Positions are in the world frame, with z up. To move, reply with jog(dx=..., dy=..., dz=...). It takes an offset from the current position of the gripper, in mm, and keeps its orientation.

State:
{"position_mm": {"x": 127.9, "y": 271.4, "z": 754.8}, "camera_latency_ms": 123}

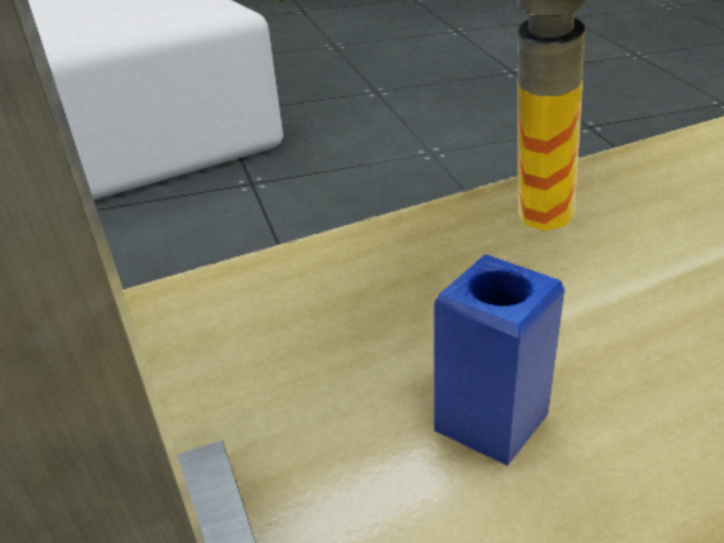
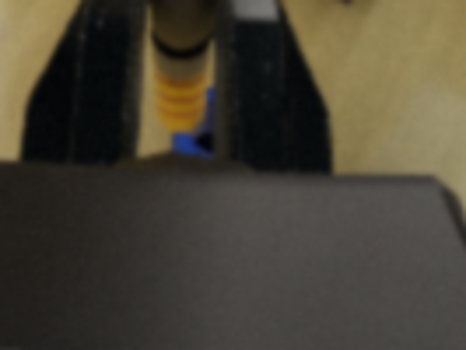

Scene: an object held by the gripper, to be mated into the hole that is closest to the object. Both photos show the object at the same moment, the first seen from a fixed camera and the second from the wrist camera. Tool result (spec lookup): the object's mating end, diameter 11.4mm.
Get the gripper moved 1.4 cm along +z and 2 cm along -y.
jog(dx=0.0, dy=-20.0, dz=14.0)

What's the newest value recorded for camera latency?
123 ms
